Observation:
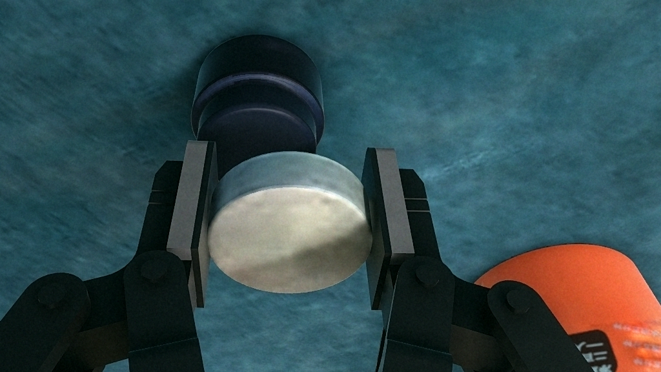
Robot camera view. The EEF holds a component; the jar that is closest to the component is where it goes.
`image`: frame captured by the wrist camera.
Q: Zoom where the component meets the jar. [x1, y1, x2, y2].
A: [130, 0, 470, 340]
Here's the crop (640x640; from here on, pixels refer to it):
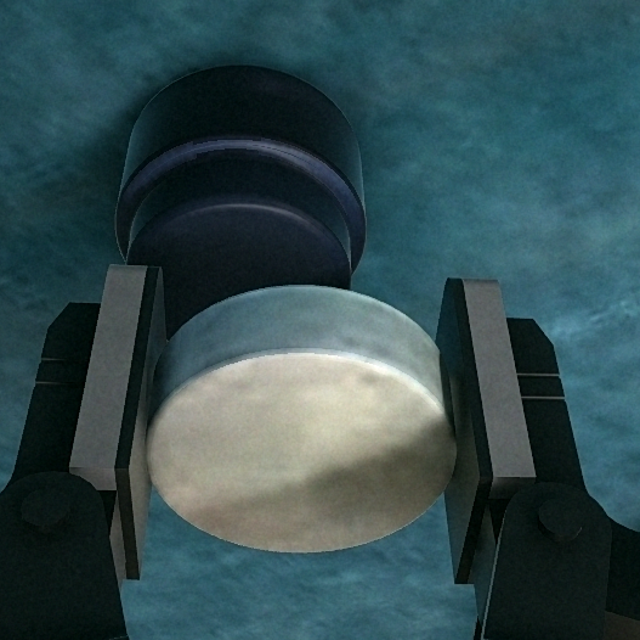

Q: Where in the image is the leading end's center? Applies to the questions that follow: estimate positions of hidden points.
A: [302, 392]

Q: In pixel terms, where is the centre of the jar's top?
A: [238, 289]

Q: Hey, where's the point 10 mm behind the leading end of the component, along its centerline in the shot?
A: [302, 449]

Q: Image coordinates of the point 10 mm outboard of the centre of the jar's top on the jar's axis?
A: [236, 335]

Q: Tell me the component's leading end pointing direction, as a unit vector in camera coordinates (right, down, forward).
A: [-0.04, -0.71, 0.71]

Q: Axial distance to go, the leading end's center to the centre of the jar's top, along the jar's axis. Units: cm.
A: 2.49 cm

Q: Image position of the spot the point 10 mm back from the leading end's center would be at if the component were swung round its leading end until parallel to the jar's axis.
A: [302, 449]

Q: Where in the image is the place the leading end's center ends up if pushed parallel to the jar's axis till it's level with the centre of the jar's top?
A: [302, 270]

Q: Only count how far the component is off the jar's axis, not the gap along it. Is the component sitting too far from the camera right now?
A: No

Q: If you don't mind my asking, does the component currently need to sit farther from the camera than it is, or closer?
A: farther

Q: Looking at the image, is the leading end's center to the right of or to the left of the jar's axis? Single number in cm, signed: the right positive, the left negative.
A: 0.95

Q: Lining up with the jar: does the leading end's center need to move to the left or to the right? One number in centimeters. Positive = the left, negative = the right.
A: 0.95

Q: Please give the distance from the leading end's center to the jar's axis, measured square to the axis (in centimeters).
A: 1.05 cm
